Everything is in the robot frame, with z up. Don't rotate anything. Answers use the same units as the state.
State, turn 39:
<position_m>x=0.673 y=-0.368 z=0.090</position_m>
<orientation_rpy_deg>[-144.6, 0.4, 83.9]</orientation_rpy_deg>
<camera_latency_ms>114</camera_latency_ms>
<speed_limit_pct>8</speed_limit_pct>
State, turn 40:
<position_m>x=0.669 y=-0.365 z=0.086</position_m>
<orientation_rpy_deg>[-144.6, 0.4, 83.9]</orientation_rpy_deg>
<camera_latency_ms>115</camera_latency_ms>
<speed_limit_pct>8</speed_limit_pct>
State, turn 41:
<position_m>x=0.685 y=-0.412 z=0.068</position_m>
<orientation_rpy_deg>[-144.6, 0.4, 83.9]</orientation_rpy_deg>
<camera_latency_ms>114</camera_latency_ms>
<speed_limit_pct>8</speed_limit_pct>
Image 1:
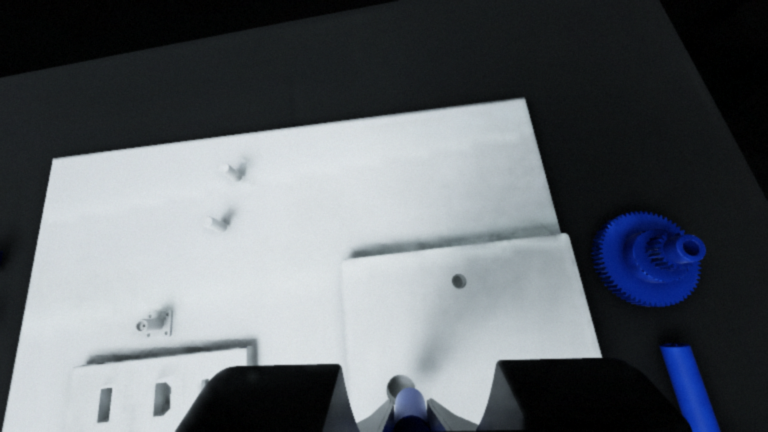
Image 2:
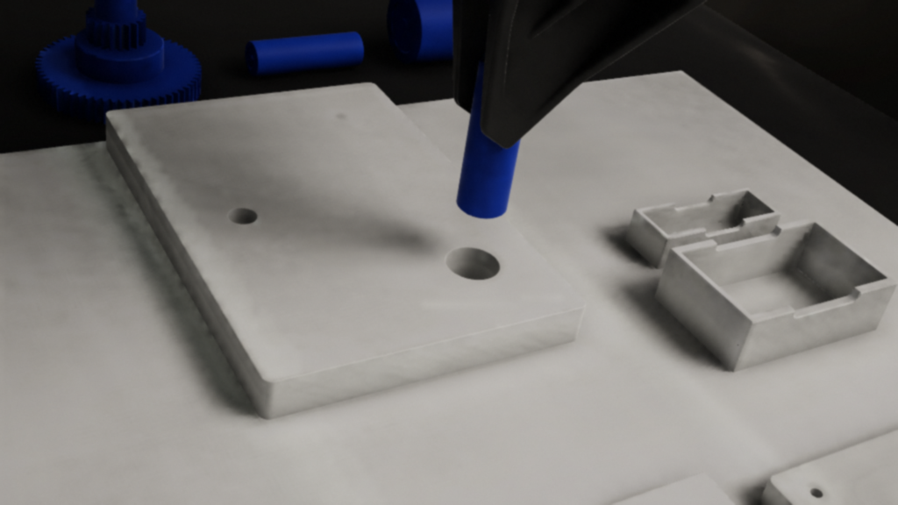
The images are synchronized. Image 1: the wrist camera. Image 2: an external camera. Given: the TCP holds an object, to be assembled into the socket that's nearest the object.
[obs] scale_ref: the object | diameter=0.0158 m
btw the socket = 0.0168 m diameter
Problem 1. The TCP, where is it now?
x=0.685 y=-0.412 z=0.068
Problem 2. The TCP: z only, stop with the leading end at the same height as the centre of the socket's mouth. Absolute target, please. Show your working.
Now at x=0.685 y=-0.412 z=0.068
Move by x=0.000 y=0.000 z=-0.018
x: 0.685 + 0.000 = 0.685
y: -0.412 + 0.000 = -0.412
z: 0.068 - 0.018 = 0.050
Answer: x=0.685 y=-0.412 z=0.050
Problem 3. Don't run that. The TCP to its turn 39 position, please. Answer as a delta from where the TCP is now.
x=-0.012 y=0.044 z=0.022
